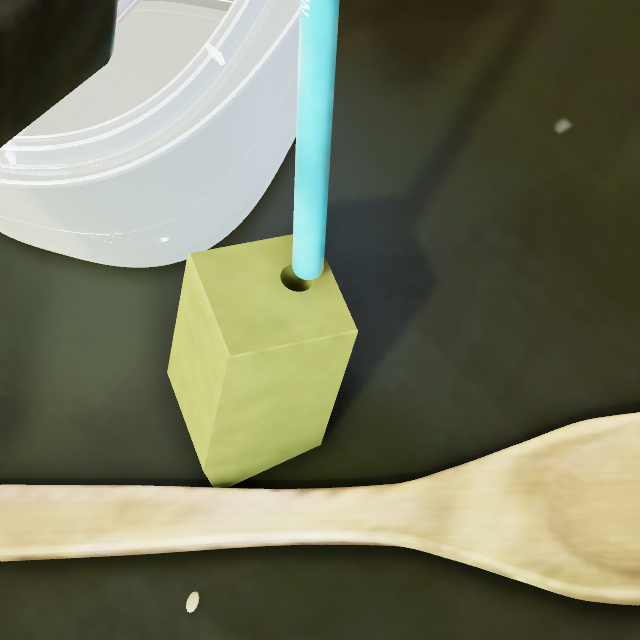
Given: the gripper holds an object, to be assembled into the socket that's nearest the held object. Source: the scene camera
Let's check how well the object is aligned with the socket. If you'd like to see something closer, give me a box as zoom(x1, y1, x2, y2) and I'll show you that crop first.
zoom(260, 210, 370, 320)
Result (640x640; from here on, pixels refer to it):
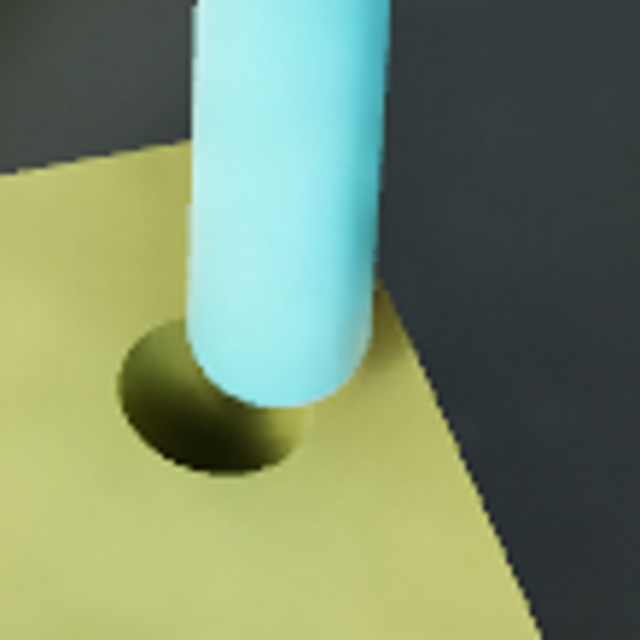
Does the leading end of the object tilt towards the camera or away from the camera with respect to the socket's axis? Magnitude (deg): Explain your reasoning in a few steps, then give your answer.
If it were straight, the object would be seen about 38° from end-on
It's seen about 33° from end-on
Its back end leans 38 - 33 = 5° towards the camera, so its leading end points away from the camera
=> away, 5°
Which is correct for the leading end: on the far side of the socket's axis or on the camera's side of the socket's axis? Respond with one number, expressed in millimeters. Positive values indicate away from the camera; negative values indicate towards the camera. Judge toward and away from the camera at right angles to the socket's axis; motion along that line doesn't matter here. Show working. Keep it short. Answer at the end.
Leading end at (278, 342), socket at (216, 395)
Gap along the axis ≈ 2.2 mm
Pushed straight in, it lands at (269, 376)
Its miss has a component of 32.6 px away from the camera
Scale that way ≈ 19.9 px/mm
Offset = 32.6 / 19.9 = 1.6 mm
=> 1.6
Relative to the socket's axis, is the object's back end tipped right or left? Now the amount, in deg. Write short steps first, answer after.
Leading end at (278, 342)
10 mm back along its center line: (284, 199)
If it were straight, that would be at (320, 186)
The difference has a component of 31.6 px left
At about 25.96 px/mm, that's 31.6 / 25.96 = 1.2 mm
Its back end leans asin(1.2 / 10) = 7° that way, so its leading end points right
=> left, 7°
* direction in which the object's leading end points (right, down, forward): [-0.03, 0.52, 0.85]
